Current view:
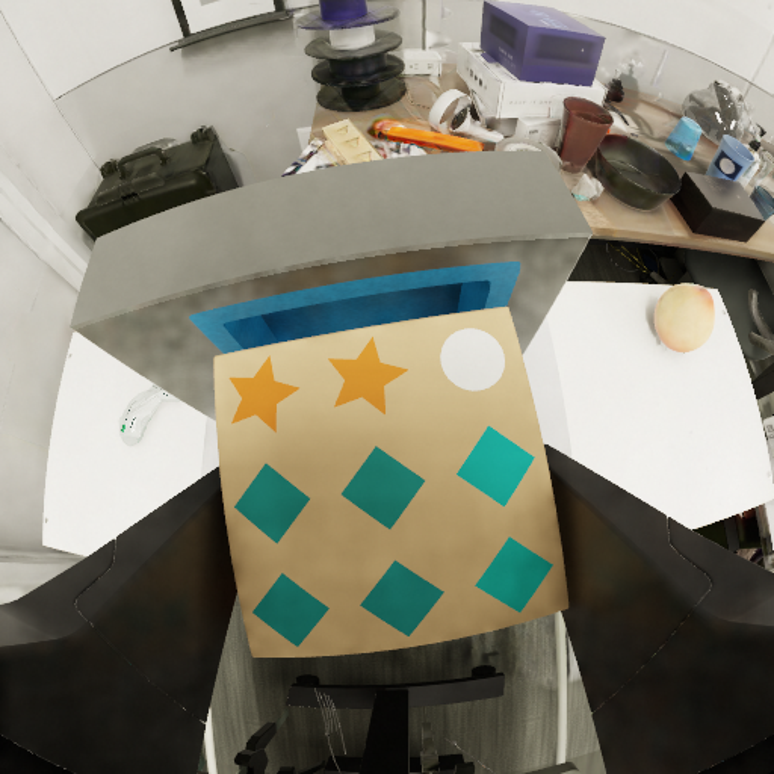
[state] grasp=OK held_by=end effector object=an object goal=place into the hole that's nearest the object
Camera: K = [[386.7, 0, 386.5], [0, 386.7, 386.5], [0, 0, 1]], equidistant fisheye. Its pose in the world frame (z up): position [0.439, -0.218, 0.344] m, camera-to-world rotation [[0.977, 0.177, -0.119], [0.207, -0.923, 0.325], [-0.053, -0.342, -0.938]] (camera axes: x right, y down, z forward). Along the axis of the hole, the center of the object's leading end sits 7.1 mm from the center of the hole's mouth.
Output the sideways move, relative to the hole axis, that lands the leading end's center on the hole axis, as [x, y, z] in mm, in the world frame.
[-0.2, -0.1, -7.3]
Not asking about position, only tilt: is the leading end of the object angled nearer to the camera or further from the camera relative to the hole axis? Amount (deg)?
nearer, 5°
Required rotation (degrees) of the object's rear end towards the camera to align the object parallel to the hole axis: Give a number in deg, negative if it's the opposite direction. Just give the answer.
+5
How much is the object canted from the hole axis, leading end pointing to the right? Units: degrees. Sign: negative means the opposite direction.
-1
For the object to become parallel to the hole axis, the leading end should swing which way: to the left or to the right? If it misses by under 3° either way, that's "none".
none
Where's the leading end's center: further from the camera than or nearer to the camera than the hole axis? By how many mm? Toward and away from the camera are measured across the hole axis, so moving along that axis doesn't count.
nearer, 7.3 mm
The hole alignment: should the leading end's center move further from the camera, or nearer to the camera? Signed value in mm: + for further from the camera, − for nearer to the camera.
+7.3
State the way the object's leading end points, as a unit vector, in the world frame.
[-0.35, 0.93, 0.09]
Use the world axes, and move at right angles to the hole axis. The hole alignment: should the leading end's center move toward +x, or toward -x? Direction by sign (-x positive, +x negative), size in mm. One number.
+0.2
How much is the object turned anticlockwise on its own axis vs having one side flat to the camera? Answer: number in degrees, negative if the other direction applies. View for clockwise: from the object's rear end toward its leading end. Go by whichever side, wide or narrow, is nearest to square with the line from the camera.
+1
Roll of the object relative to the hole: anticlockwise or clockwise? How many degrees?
clockwise, 1°
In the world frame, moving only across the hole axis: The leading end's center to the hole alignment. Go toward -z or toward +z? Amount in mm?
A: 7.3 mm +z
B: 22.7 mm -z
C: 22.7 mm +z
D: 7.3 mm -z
D
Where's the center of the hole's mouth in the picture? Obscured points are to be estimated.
(368, 357)
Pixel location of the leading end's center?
(369, 370)
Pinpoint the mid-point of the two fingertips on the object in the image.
(378, 475)
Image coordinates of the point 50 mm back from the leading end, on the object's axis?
(401, 571)
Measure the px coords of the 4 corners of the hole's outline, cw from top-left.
(219, 323), (494, 278), (462, 380), (294, 405)
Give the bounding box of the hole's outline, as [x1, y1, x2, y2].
[219, 278, 494, 405]
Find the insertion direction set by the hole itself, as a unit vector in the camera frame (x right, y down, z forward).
[-0.14, -0.93, 0.35]
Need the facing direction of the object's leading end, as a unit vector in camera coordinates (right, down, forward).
[-0.16, -0.95, 0.26]
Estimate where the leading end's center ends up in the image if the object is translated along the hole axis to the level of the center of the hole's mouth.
(366, 345)
